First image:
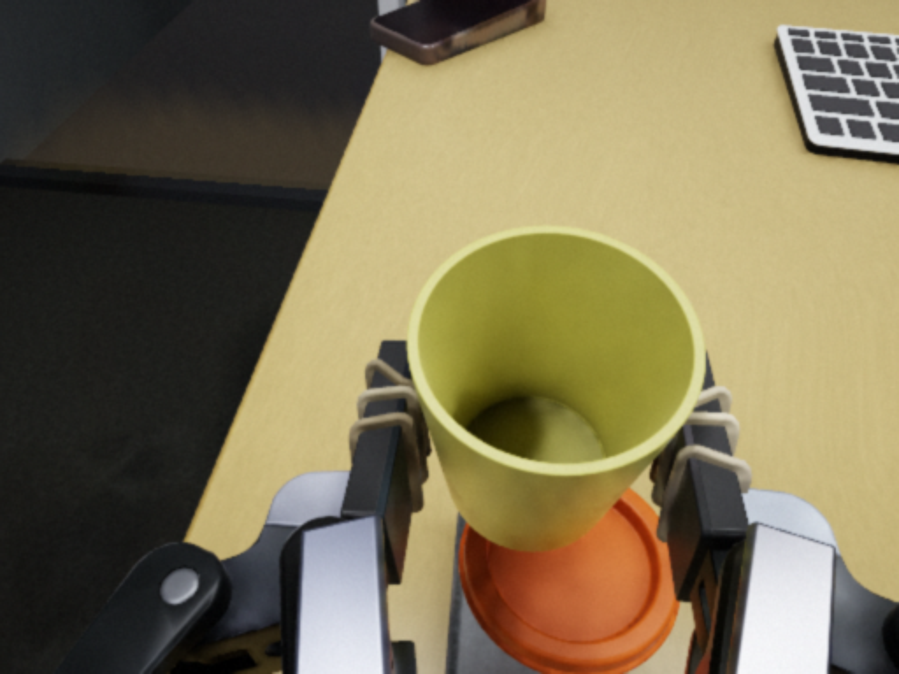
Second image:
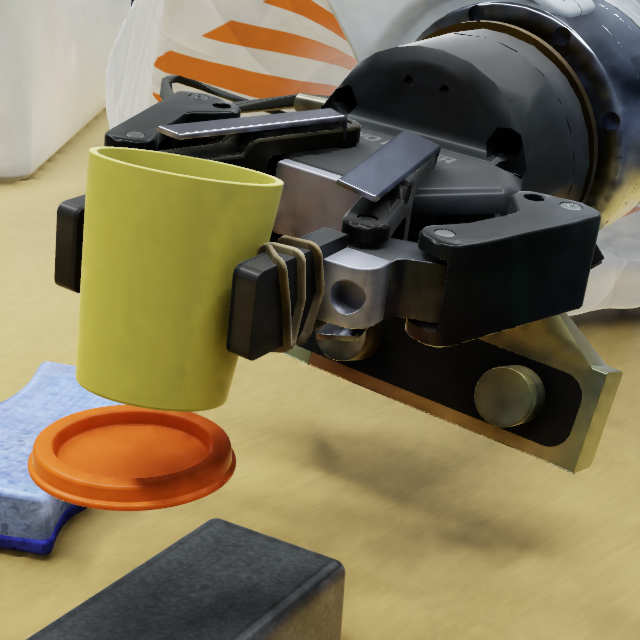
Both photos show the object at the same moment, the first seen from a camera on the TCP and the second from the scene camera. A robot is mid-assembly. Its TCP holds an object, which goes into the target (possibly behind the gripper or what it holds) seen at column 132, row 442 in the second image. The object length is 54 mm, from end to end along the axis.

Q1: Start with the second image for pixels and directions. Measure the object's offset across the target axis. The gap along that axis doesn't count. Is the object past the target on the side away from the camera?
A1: No

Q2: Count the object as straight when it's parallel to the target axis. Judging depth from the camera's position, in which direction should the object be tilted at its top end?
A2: Toward the camera's position

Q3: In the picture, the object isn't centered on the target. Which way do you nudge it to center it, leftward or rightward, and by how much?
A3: Leftward, 4.5 mm

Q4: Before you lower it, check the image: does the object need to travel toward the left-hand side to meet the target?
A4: Yes

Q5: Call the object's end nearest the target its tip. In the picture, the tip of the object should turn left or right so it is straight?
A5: right

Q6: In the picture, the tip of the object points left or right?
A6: left

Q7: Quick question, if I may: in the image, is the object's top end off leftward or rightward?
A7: It is off 8° rightward.
